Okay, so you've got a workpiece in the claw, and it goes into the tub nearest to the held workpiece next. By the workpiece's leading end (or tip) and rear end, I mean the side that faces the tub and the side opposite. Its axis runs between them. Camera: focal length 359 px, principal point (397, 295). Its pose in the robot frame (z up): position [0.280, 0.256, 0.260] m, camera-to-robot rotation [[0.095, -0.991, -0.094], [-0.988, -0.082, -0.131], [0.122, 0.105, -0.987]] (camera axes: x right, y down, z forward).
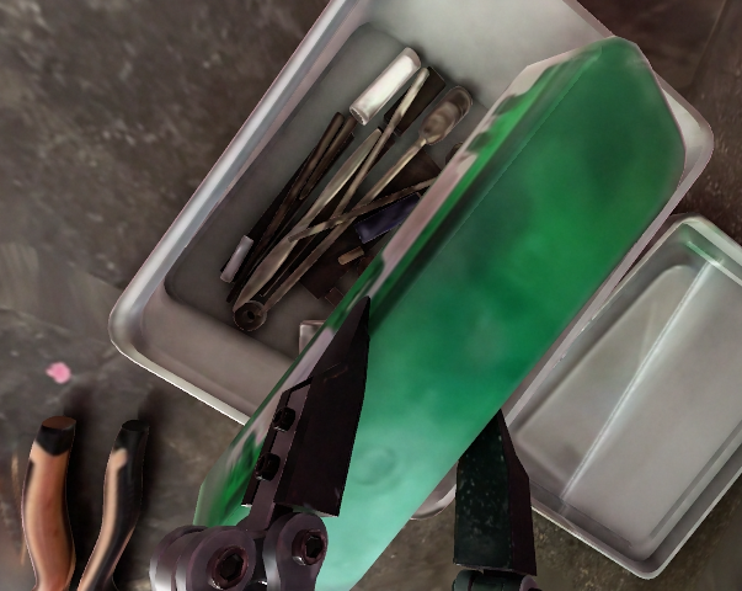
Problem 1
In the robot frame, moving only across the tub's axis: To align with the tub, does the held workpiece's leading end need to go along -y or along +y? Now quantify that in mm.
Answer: -y, 10.2 mm

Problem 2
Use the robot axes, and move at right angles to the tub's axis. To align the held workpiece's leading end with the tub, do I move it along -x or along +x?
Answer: +x

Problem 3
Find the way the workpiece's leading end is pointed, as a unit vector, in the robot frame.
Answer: [0.22, 0.23, -0.95]

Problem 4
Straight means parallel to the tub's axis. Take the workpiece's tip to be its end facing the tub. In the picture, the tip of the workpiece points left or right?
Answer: left

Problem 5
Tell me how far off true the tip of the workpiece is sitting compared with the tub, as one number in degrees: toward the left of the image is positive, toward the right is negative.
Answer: 12°

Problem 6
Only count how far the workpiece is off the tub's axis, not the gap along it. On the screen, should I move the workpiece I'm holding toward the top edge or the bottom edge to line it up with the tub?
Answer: top

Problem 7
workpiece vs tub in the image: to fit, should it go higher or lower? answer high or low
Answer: high

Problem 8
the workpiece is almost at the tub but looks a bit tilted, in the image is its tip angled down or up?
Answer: its tip is angled up.

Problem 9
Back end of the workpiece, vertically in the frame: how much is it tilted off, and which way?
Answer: 14°, down

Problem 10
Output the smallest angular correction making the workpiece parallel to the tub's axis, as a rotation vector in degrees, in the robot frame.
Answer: [-13, 13, 0]

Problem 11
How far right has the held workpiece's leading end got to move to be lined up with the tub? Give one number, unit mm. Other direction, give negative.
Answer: 13.9
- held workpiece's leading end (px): (407, 321)
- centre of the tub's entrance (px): (427, 231)
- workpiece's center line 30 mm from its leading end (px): (438, 359)
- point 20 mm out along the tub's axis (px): (437, 227)
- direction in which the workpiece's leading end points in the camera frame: [-0.32, -0.34, 0.89]

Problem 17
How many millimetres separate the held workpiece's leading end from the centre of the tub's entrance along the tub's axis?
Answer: Hard to tell from nearly end-on: about 25 to 44 mm. A look from the side would settle it.
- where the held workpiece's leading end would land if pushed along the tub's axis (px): (398, 310)
